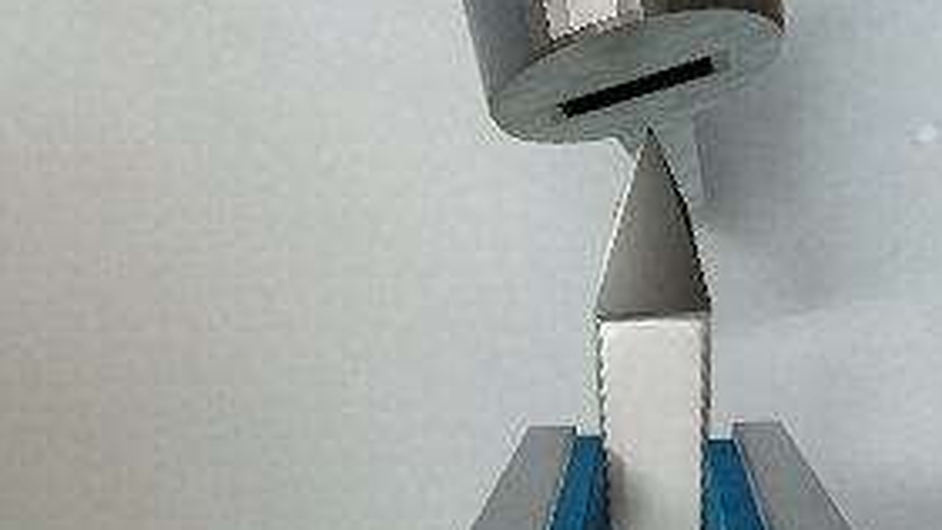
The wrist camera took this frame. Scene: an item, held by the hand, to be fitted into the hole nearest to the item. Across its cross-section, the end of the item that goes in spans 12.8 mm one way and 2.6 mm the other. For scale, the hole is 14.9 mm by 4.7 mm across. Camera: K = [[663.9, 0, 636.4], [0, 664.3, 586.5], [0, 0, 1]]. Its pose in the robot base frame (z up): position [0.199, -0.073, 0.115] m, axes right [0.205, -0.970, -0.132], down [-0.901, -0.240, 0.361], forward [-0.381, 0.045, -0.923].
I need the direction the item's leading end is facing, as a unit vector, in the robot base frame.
[0.97, 0.23, 0.04]
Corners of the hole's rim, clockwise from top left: (556, 104), (711, 55), (713, 73), (568, 118)
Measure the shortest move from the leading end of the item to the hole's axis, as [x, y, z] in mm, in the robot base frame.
[-0.3, 0.7, 0.0]
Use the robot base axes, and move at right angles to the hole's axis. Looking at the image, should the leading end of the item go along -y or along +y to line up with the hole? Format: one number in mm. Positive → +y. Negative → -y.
0.7
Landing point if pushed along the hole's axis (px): (643, 86)
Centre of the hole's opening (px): (635, 88)
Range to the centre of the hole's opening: 8.0 cm
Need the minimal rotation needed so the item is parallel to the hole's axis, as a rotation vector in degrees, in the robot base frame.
[-1, 2, 11]
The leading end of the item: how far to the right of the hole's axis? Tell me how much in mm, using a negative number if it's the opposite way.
0.8
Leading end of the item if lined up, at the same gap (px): (642, 126)
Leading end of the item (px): (650, 124)
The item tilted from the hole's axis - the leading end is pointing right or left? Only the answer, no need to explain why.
Right
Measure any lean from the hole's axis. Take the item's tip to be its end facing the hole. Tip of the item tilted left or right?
Right
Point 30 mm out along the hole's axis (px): (692, 403)
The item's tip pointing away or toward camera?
toward
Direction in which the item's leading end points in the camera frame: [-0.03, -0.92, -0.40]
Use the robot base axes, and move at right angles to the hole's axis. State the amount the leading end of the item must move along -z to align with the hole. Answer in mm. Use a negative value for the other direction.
0.0
